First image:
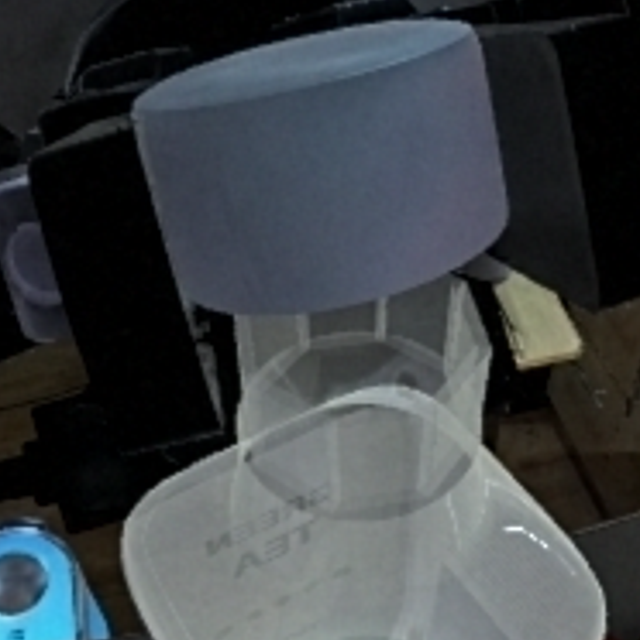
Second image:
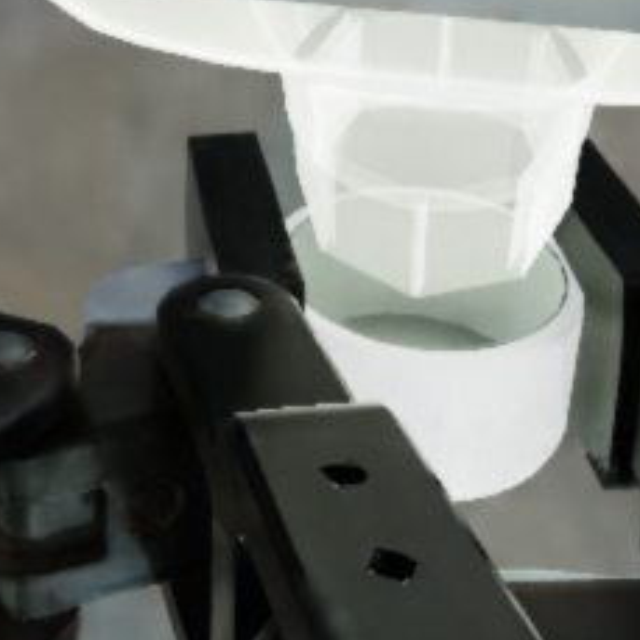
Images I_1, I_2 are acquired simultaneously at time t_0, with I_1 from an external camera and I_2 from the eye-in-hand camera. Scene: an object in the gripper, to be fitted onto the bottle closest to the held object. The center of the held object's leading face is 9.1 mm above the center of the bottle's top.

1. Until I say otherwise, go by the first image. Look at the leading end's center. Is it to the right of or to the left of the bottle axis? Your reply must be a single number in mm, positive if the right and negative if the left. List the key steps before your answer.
Leading end at (341, 237), bottle at (359, 327)
Gap along the axis ≈ 9.1 mm
Pushed straight on, it lands at (342, 309)
Its miss has a component of 16.8 px to the left
Scale that way ≈ 10.46 px/mm
Offset = 16.8 / 10.46 = 1.6 mm
Final answer: -1.6
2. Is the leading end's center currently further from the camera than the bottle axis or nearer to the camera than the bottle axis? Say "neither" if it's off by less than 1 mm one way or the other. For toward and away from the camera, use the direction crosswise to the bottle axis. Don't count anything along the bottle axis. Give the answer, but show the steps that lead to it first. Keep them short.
The first image: leading end at (341, 237), bottle at (359, 327)
The second image: leading end at (422, 266), bottle at (430, 185)
Let g be the gap along the axis, d the offset away from the first image's camera, and s the offset to the right in the first image
s ≈ -1.6 mm
In the first image it looks 8.1 mm out along the axis: 0.7 g + 0.71 d + 0.01 s = 8.1
In the second image it looks -0.3 mm across the axis (right is positive): 0.48 d + 0.88 s = -0.3
Solving: g = 9.3 mm, d = 2.3 mm
Final answer: Further
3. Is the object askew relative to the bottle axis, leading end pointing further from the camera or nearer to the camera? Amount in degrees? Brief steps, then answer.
If it were straight, the object would be seen about 50° from end-on
It's seen about 70° from end-on
Its back end leans 70 - 50 = 20° further from the camera, so its leading end points nearer to the camera
Final answer: Nearer, 20°
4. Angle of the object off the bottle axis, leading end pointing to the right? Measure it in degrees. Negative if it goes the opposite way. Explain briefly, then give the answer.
Leading end at (341, 237)
10 mm back along its center line: (317, 132)
If it were straight, that would be at (341, 145)
The difference has a component of 24.5 px to the left
At about 11.82 px/mm, that's 24.5 / 11.82 = 2.1 mm
Its back end leans asin(2.1 / 10) = 12° that way, so its leading end points to the right
Final answer: 12
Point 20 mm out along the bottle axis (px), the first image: (360, 152)
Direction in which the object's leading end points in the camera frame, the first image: [0.19, 0.91, 0.37]
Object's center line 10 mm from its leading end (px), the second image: (414, 350)
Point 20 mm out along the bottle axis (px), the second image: (423, 303)
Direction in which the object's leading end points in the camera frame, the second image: [-0.01, -0.90, -0.43]
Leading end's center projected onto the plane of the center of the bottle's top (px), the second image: (426, 210)
